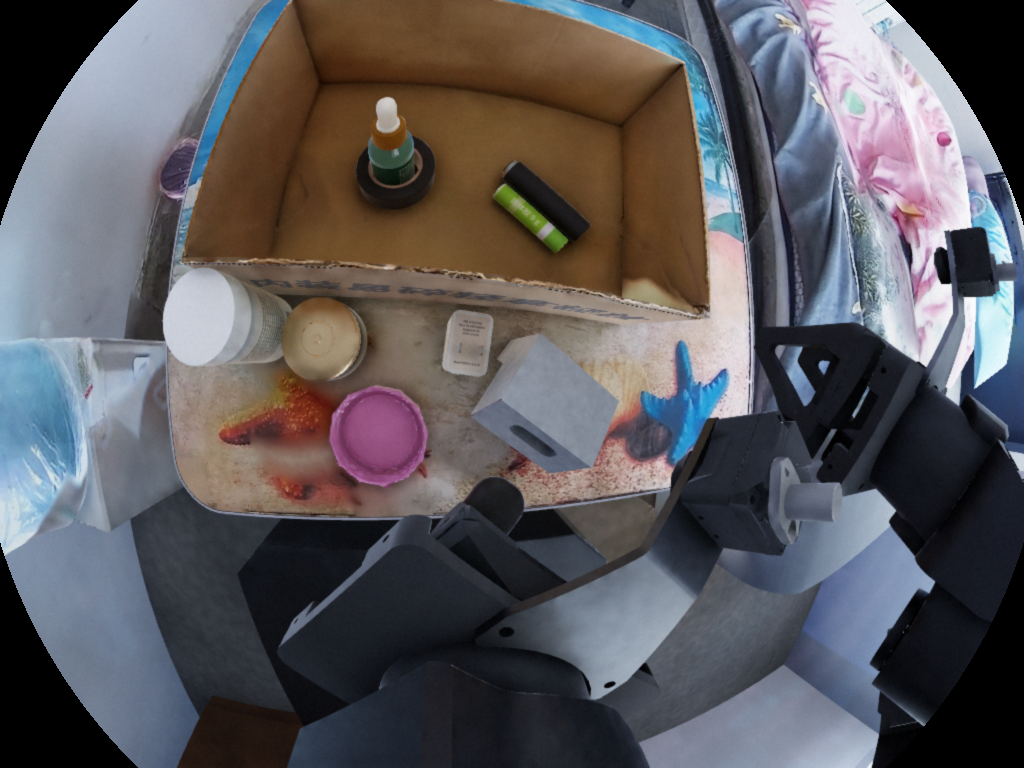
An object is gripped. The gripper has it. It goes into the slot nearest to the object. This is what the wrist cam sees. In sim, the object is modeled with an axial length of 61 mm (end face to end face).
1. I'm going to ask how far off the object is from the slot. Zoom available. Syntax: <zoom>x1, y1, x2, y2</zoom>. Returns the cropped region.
<zoom>440, 370, 610, 540</zoom>
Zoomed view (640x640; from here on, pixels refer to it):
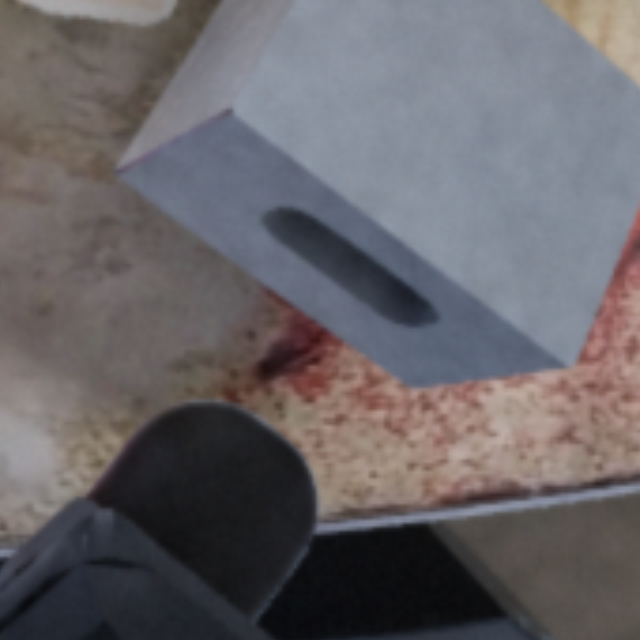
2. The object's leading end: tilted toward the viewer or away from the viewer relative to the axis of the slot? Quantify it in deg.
Toward, 6°
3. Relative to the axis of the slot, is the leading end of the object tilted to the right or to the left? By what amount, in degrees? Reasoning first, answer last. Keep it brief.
Leading end at (269, 428)
20 mm back along its center line: (182, 545)
If it were straight, that would be at (201, 554)
The difference has a component of 21.4 px to the left
At about 7.51 px/mm, that's 21.4 / 7.51 = 2.8 mm
Its rear end leans asin(2.8 / 20) = 8° that way, so its leading end points to the right
So: Right, 8°
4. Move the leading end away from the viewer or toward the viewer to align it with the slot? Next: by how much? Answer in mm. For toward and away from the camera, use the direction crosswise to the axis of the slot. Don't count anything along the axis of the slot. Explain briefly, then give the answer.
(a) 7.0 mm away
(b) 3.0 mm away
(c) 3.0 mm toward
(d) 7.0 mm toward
Leading end at (269, 428), slot at (351, 269)
Gap along the axis ≈ 29.6 mm
Pushed straight in, it lands at (361, 253)
Its miss has a component of 18.7 px toward the viewer
Scale that way ≈ 2.69 px/mm
Offset = 18.7 / 2.69 = 7.0 mm
So: a
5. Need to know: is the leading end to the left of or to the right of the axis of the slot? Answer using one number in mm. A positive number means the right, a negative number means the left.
0.3
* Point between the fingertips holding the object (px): (134, 599)
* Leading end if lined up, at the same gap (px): (261, 439)
